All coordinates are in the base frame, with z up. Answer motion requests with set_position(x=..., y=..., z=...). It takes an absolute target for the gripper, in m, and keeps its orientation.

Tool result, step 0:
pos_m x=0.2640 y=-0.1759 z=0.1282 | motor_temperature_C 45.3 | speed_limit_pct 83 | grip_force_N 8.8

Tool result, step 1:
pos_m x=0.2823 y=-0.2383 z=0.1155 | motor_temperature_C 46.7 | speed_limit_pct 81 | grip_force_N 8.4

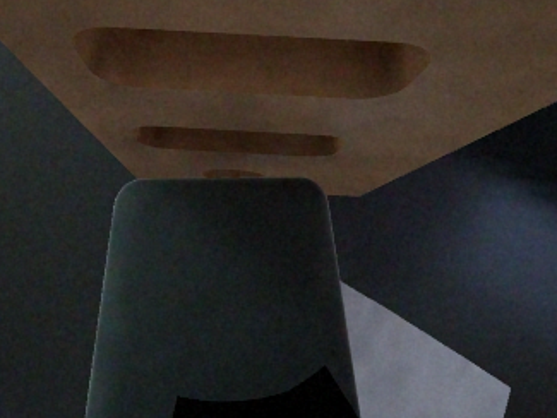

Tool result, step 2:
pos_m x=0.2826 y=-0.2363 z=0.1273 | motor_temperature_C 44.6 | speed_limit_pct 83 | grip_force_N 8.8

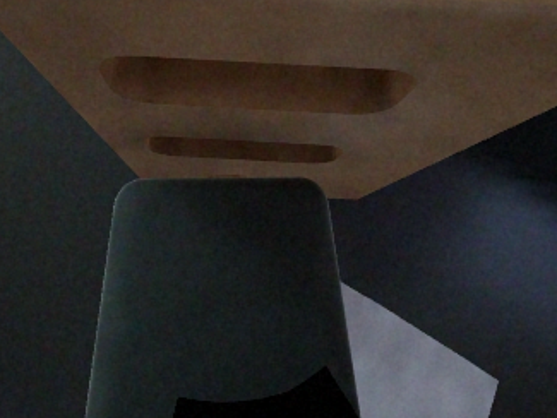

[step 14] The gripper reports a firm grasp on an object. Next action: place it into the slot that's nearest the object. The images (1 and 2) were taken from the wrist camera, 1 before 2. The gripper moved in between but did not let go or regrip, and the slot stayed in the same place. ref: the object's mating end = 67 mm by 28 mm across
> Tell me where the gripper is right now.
x=0.2826 y=-0.2363 z=0.1273
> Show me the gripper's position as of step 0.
x=0.2640 y=-0.1759 z=0.1282
